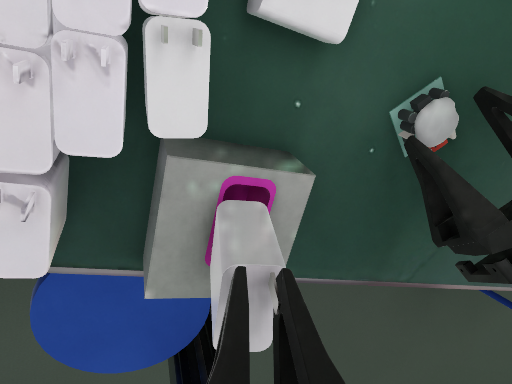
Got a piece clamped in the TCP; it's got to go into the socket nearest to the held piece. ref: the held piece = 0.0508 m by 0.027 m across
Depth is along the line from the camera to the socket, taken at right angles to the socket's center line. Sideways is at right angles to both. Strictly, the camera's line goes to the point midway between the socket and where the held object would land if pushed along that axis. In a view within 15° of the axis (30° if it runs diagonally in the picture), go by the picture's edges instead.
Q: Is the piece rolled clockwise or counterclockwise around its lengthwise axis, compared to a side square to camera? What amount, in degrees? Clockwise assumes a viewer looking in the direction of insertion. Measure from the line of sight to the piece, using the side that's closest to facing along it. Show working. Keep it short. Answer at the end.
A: Across its leading end, its midline runs from (213, 239) to (261, 241)
Square to the camera, that would run from (213, 244) to (262, 236)
So it's rolled about 14° clockwise
So: clockwise, 14°
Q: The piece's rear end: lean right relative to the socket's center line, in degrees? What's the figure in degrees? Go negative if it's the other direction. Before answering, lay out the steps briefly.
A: Leading end at (237, 240)
50 mm back along its center line: (248, 310)
If it were straight, that would be at (267, 304)
The difference has a component of 19.6 px left
At about 2.37 px/mm, that's 19.6 / 2.37 = 8.3 mm
Its rear end leans asin(8.3 / 50) = 10° that way, so its leading end points right
So: -10
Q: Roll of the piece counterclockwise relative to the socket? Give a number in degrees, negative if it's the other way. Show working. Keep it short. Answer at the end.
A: Across its leading end, its midline runs from (213, 239) to (261, 241)
Matched to the socket, that would run from (213, 237) to (261, 243)
So it's rolled about 6° counterclockwise
So: 6
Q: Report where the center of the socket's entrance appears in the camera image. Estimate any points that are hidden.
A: (239, 225)
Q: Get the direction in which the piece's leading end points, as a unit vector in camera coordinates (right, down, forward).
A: [-0.14, -0.47, 0.87]
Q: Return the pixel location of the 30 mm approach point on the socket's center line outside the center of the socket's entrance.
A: (254, 255)
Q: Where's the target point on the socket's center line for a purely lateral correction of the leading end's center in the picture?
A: (246, 238)
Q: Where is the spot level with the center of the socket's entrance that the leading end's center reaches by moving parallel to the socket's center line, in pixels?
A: (231, 227)
